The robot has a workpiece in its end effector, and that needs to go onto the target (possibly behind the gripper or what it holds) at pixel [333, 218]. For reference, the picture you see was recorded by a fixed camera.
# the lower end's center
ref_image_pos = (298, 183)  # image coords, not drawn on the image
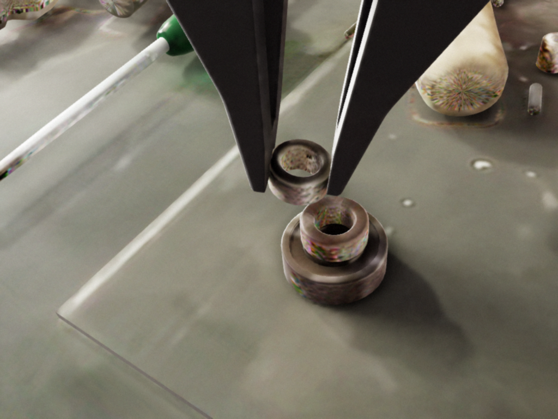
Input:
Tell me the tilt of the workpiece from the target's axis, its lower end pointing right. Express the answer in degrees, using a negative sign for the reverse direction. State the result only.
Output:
-8
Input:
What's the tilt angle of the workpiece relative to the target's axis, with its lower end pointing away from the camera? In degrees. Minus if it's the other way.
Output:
6
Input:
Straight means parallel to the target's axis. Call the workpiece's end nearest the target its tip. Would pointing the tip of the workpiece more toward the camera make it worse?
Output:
No
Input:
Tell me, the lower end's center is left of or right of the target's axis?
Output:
left
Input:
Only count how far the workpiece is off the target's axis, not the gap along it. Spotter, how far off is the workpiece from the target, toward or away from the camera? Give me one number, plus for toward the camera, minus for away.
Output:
-1.2 mm
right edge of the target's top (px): (369, 216)
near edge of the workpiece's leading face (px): (298, 207)
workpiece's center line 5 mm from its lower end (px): (299, 170)
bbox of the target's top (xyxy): [299, 194, 369, 244]
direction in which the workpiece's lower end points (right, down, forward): [-0.05, 0.62, 0.78]
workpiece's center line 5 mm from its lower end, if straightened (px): (297, 169)
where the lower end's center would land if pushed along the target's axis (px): (301, 216)
